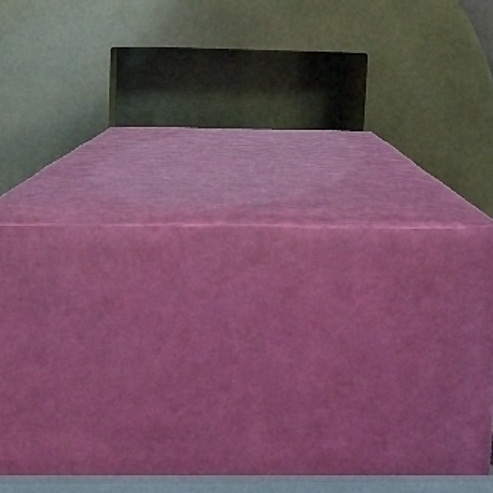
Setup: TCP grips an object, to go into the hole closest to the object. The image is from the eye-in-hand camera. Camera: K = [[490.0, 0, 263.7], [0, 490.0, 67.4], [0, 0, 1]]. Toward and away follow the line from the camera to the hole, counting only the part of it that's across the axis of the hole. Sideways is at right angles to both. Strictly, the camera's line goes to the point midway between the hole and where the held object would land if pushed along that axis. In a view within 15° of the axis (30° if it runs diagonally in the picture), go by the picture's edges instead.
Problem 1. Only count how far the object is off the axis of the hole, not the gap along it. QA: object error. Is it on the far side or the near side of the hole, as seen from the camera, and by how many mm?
Far side, 14 mm
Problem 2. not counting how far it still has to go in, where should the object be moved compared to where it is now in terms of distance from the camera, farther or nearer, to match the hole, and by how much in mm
nearer, 14 mm
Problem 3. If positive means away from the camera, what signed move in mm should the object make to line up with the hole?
-14 mm
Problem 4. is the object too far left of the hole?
yes
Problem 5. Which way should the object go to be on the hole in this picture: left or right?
right
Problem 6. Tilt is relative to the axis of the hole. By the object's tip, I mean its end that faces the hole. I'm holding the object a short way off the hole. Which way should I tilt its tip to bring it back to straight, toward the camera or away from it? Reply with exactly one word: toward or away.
toward
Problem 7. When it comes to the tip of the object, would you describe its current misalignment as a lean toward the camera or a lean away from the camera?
Away
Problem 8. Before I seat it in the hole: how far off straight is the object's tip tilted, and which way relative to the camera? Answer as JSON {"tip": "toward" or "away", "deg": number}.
{"tip": "away", "deg": 4}
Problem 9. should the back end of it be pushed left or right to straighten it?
right
